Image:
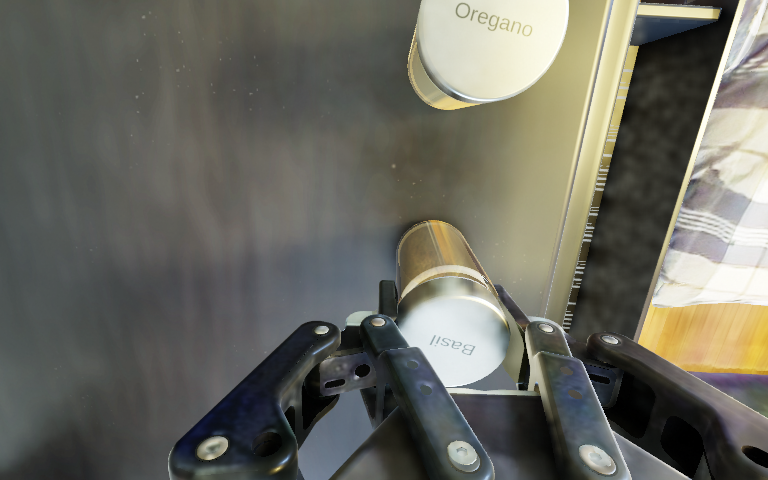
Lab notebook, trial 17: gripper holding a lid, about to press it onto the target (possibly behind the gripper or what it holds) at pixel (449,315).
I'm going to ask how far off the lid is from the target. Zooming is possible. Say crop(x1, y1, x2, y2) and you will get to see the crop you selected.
crop(370, 230, 560, 420)
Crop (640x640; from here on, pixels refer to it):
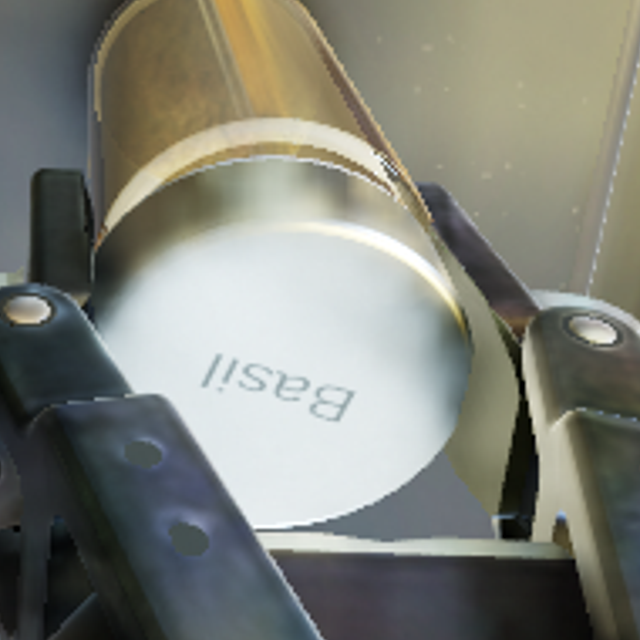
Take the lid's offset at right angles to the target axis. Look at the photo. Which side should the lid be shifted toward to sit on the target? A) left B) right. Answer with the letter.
B
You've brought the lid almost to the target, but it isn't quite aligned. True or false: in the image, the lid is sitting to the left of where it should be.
True
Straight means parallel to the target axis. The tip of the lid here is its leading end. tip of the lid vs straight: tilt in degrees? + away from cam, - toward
-7°
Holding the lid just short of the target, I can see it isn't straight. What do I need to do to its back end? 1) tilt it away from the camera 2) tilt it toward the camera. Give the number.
2
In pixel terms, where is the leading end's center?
(258, 310)
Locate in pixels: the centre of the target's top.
(267, 287)
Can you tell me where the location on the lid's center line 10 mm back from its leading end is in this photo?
(272, 365)
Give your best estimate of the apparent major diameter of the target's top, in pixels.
343
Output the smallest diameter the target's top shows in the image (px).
299
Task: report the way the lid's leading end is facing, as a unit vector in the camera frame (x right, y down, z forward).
[0.00, -0.42, 0.91]
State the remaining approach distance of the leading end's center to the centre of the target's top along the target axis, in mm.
4.3 mm
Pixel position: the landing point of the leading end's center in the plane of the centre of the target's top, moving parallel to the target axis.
(254, 292)
